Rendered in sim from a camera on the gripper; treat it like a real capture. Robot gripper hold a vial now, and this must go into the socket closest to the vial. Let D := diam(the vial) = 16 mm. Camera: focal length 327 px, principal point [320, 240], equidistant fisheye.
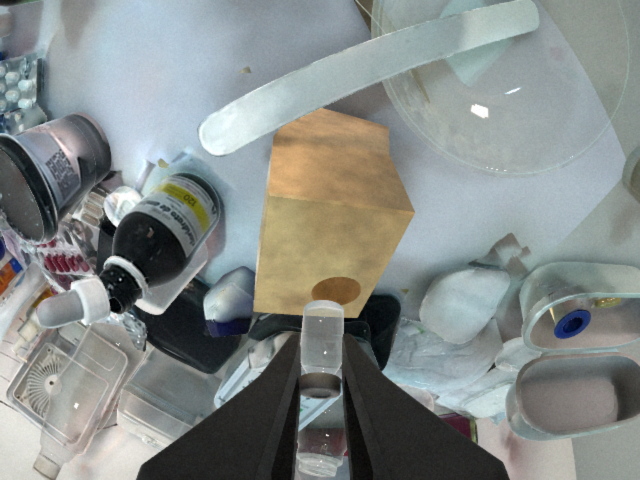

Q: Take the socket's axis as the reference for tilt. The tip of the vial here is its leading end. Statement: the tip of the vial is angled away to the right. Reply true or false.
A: true
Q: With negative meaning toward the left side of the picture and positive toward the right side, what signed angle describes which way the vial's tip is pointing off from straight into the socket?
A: +7°
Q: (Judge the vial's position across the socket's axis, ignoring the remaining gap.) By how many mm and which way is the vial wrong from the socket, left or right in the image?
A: 6 mm left
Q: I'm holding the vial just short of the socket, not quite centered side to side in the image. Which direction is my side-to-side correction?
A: Rightward.
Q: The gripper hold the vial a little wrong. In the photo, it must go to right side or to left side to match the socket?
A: Right side
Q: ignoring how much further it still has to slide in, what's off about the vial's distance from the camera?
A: it's too close
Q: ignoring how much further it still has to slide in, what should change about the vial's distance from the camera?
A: make it farther
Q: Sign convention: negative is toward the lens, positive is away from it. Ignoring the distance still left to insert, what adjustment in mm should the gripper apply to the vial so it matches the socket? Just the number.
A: 5
